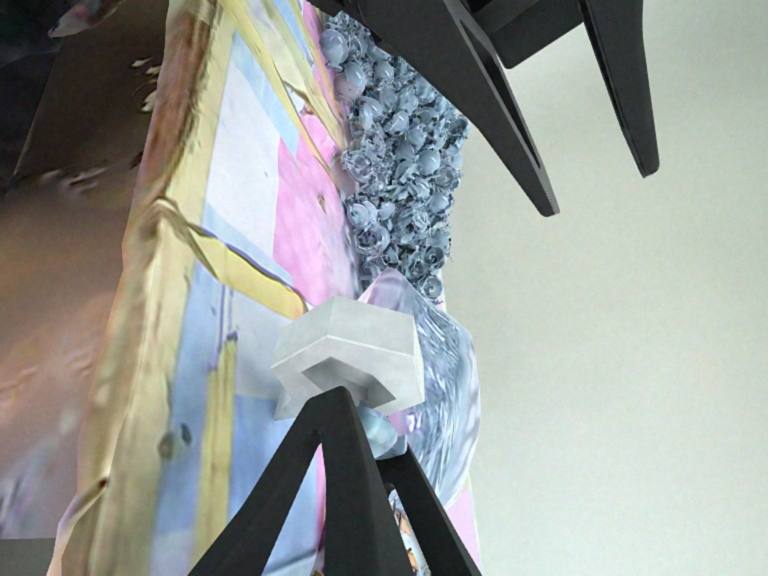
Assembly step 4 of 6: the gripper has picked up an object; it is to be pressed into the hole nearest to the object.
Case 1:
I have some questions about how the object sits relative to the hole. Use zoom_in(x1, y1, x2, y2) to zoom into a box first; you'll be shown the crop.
zoom_in(240, 290, 460, 510)
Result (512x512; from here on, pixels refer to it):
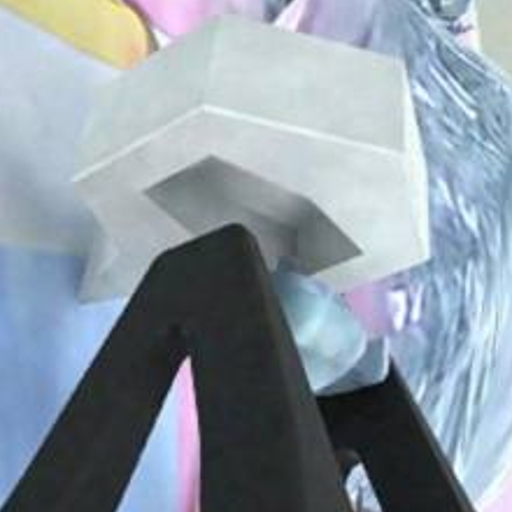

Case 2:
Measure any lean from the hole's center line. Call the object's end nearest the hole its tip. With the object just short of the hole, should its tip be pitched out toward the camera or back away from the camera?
Out toward the camera
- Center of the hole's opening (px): (256, 223)
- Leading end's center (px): (287, 261)
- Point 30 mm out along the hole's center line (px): (232, 423)
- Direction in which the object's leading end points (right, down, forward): [0.08, -0.67, 0.74]
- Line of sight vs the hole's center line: 59°
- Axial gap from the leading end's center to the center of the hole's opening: 7.3 mm
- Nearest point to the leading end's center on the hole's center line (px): (251, 266)
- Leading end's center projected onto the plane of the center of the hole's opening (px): (291, 218)
